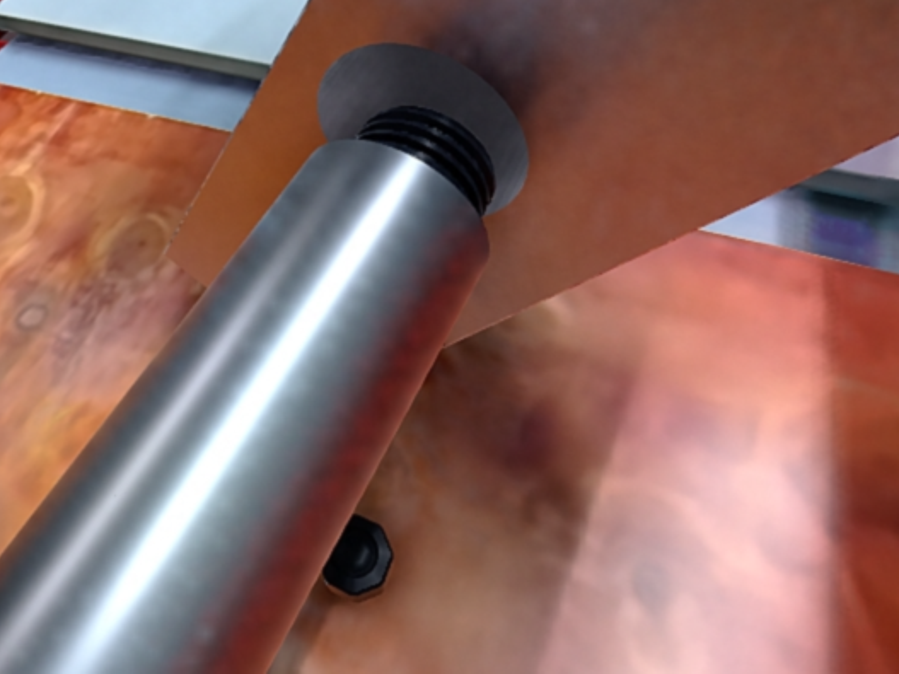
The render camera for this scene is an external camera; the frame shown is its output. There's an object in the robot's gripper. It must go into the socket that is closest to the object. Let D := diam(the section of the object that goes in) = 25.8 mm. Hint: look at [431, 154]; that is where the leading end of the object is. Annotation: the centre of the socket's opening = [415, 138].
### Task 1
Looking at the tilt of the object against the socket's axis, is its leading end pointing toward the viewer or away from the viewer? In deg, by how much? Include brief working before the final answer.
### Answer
If it were straight, the object would be seen about 48° from end-on
It's seen about 52° from end-on
Its tail end leans 52 - 48 = 4° away from the viewer, so its leading end points toward the viewer
=> 4° toward
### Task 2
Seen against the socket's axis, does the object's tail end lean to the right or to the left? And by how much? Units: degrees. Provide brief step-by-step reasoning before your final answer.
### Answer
Leading end at [431, 154]
50 mm back along its center line: [217, 482]
If it were straight, that would be at [228, 482]
The difference has a component of 9.0 px to the left
At about 10.21 px/mm, that's 9.0 / 10.21 = 0.9 mm
Its tail end leans asin(0.9 / 50) = 1° that way, so its leading end points to the right
=> 1° left
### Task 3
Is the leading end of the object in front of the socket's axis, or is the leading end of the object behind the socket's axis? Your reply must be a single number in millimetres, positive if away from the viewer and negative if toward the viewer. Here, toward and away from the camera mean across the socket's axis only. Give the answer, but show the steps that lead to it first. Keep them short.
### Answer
Leading end at [431, 154], socket at [415, 138]
Gap along the axis ≈ 2.2 mm
Pushed straight in, it lands at [438, 144]
Its miss has a component of 6.5 px toward the viewer
Scale that way ≈ 4.99 px/mm
Offset = 6.5 / 4.99 = 1.3 mm
=> -1.3
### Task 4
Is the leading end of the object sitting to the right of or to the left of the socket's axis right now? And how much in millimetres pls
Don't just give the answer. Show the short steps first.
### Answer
Leading end at [431, 154], socket at [415, 138]
Gap along the axis ≈ 2.2 mm
Pushed straight in, it lands at [438, 144]
Its miss has a component of 22.6 px to the right
Scale that way ≈ 7.35 px/mm
Offset = 22.6 / 7.35 = 3.1 mm
=> 3.1 mm right
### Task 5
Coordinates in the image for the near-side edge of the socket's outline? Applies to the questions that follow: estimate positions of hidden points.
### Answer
[461, 63]
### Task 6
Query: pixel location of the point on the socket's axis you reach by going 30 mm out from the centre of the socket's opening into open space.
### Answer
[309, 300]
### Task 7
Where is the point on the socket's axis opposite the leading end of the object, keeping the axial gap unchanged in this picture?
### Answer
[408, 148]
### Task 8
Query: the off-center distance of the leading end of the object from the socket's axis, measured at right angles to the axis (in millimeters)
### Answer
3.3
